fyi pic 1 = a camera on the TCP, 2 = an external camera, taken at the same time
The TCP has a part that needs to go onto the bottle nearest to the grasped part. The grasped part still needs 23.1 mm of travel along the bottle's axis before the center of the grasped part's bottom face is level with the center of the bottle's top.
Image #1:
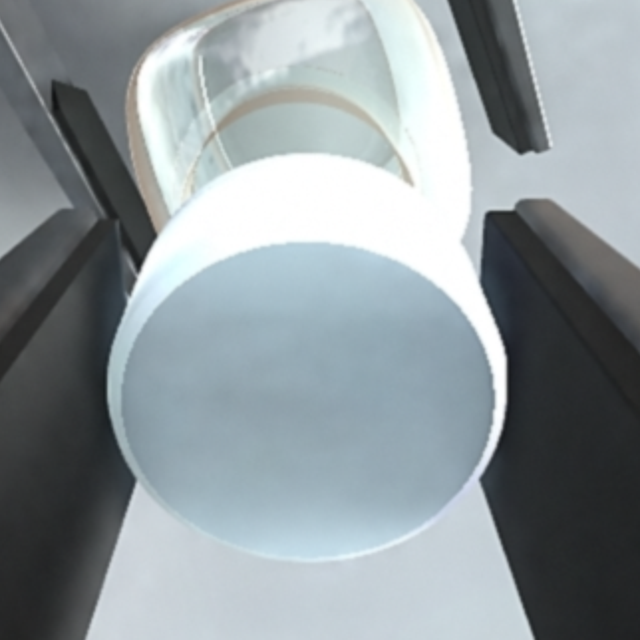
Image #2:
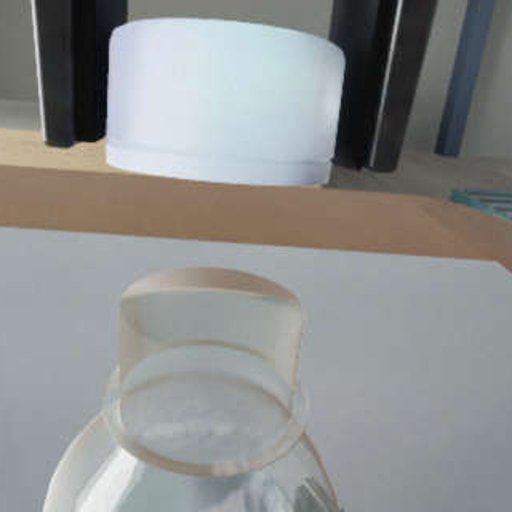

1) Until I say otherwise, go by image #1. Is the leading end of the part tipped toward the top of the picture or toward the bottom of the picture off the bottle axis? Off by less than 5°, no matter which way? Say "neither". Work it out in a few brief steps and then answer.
Leading end at (307, 316)
20 mm back along its center line: (307, 413)
If it were straight, that would be at (310, 389)
The difference has a component of 24.5 px toward the bottom of the picture
At about 9.93 px/mm, that's 24.5 / 9.93 = 2.5 mm
Its rear end leans asin(2.5 / 20) = 7° that way, so its leading end points toward the top of the picture
Final answer: up
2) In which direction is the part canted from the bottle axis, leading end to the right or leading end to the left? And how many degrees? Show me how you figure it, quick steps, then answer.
Leading end at (307, 316)
20 mm back along its center line: (307, 413)
If it were straight, that would be at (310, 389)
The difference has a component of 3.2 px to the left
At about 10.93 px/mm, that's 3.2 / 10.93 = 0.3 mm
Its rear end leans asin(0.3 / 20) = 1° that way, so its leading end points to the right
Final answer: right, 1°
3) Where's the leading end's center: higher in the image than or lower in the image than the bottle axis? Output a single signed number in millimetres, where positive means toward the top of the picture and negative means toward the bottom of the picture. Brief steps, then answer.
Leading end at (307, 316), bottle at (299, 226)
Gap along the axis ≈ 23.1 mm
Pushed straight on, it lands at (304, 260)
Its miss has a component of 33.6 px toward the bottom of the picture
Scale that way ≈ 7.13 px/mm
Offset = 33.6 / 7.13 = 4.7 mm
Final answer: -4.7
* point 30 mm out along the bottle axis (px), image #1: (301, 295)
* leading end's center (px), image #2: (218, 169)
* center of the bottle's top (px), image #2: (213, 303)
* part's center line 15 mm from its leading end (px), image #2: (226, 77)
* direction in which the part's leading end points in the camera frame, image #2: [-0.09, 0.96, 0.25]
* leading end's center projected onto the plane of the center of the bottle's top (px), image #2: (209, 291)
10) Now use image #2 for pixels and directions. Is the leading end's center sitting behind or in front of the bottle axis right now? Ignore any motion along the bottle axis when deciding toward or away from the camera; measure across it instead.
behind
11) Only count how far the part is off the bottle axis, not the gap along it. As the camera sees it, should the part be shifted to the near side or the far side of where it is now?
the near side
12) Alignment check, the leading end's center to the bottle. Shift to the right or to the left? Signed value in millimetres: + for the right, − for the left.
+0.8
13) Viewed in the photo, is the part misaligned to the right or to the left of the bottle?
Left
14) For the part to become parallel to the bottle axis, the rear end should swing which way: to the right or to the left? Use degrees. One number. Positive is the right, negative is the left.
-1
